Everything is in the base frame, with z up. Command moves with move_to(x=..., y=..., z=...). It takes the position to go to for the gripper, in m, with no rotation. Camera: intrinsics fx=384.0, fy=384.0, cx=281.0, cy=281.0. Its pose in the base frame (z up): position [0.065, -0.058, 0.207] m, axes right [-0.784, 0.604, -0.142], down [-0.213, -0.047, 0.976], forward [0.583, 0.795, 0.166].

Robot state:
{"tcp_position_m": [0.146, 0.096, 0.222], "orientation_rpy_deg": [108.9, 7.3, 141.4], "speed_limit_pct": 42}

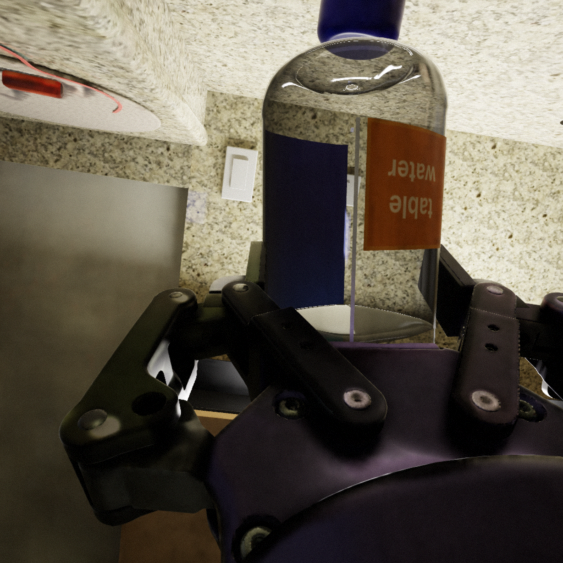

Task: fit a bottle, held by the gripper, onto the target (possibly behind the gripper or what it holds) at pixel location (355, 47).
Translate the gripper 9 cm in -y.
move_to(x=0.146, y=0.006, z=0.222)
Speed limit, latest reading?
42%
